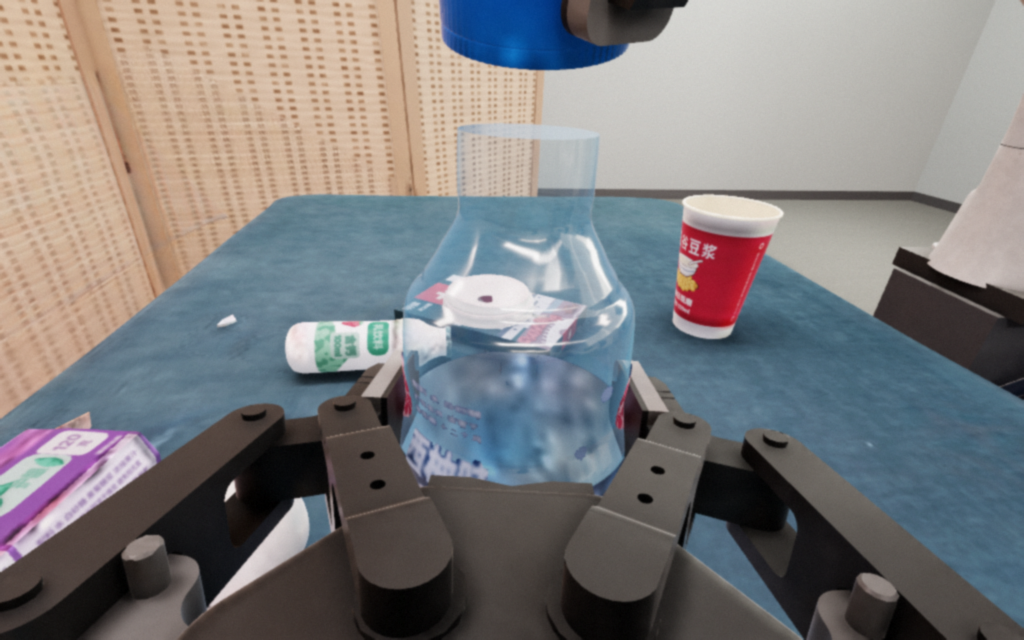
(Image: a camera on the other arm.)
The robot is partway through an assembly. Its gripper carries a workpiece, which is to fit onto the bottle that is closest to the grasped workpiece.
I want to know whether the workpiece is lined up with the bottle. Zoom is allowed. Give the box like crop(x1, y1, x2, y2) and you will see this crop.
crop(350, 0, 670, 320)
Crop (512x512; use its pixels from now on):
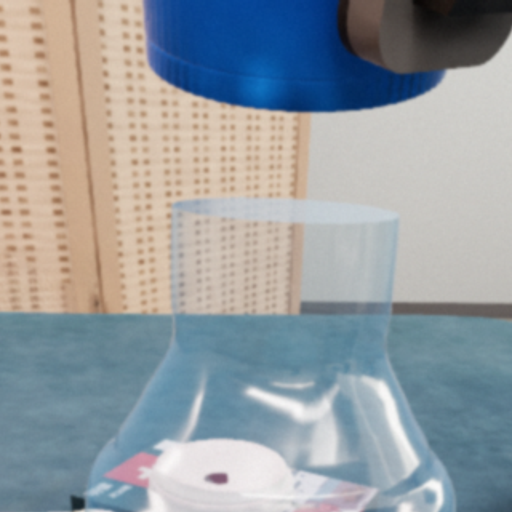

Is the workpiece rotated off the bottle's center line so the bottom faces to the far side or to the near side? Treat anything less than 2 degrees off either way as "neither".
Far side

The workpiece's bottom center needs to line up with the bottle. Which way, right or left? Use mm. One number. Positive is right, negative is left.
-0.5

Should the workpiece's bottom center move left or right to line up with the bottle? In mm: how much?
Left, 0.5 mm

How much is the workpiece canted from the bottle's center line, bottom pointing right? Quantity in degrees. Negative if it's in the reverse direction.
0

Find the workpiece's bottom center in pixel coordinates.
[296, 59]

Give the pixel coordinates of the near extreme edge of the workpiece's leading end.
[294, 113]

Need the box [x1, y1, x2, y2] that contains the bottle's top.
[171, 195, 400, 223]

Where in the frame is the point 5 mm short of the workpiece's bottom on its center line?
[298, 16]

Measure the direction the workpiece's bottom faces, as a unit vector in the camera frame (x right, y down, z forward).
[-0.02, 0.69, 0.73]

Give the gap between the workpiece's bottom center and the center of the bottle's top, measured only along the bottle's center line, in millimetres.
19.0 mm

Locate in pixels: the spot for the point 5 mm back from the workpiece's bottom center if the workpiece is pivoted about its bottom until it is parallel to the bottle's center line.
[298, 15]

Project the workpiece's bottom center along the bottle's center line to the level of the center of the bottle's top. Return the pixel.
[289, 207]

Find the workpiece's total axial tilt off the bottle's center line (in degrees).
19 degrees
